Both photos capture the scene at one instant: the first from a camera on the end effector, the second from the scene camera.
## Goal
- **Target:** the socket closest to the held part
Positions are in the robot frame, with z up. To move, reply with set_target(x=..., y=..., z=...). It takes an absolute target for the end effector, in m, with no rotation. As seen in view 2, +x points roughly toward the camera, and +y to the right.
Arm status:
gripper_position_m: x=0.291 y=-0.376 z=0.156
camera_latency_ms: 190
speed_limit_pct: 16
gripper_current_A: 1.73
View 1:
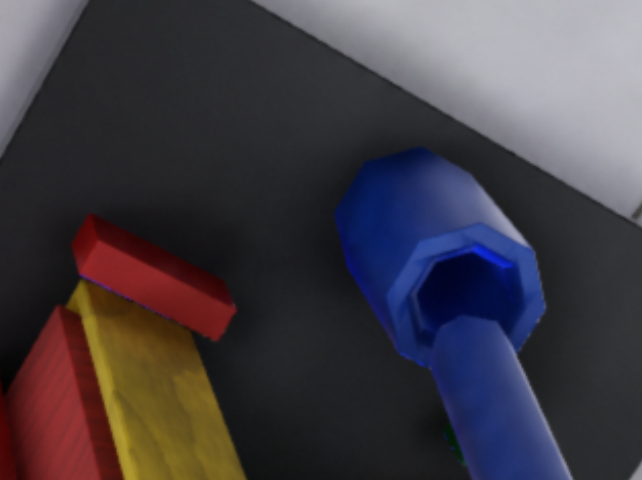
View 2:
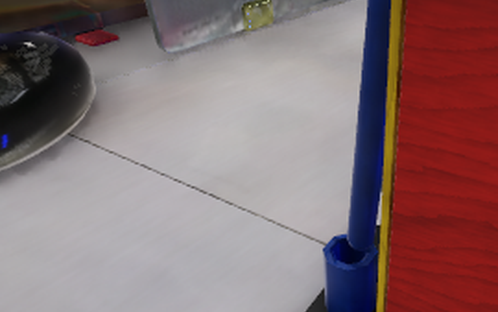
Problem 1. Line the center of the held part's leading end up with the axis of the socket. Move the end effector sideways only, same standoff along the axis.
set_target(x=0.290, y=-0.379, z=0.156)
